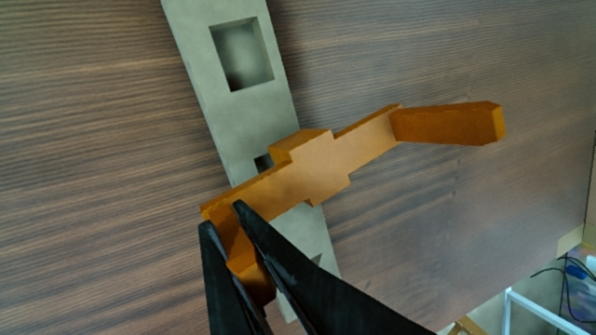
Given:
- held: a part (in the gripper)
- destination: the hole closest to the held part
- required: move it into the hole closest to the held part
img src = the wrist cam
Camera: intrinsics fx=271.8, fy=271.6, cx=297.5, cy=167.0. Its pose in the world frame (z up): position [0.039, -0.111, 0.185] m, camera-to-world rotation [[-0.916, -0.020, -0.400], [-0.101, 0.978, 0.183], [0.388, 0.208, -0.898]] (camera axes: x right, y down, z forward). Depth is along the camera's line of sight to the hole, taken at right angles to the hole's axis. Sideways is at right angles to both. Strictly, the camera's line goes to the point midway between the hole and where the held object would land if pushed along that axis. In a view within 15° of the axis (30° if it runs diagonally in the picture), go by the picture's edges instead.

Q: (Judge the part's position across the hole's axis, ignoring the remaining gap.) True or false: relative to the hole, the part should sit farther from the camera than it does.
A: False

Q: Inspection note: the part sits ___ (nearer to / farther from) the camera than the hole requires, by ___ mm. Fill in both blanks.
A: Farther from, 1.3 mm

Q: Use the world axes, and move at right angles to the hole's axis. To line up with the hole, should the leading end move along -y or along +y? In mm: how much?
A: 8.8 mm +y

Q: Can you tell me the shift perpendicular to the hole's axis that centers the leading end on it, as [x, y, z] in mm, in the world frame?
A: [6.0, 8.8, 0.0]

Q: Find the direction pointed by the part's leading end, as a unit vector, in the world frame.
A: [0.01, 0.08, -1.00]

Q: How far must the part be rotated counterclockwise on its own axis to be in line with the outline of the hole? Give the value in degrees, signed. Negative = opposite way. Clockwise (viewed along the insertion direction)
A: -6

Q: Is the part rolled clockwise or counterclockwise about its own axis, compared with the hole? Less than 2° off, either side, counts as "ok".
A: counterclockwise

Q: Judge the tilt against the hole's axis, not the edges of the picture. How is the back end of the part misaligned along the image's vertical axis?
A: Tilted up

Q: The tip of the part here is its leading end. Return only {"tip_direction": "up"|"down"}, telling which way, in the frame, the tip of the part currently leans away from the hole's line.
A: {"tip_direction": "down"}

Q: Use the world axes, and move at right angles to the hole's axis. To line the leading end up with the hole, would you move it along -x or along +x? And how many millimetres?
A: 6.0 mm +x

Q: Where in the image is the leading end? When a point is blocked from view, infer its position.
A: [294, 161]

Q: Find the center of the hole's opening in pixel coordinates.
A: [281, 175]

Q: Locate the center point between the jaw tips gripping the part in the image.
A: [226, 226]

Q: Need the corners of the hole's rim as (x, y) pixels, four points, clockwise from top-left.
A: [253, 158], [293, 143], [307, 191], [270, 207]

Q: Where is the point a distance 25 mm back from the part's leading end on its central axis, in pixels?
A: [316, 167]

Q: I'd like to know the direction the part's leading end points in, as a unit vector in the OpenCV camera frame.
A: [-0.40, -0.13, 0.91]

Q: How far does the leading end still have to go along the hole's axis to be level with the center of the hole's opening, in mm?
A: 1.9 mm

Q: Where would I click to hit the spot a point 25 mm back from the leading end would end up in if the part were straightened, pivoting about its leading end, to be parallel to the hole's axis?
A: [315, 171]

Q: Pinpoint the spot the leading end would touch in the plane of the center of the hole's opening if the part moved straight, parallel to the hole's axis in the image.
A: [293, 160]
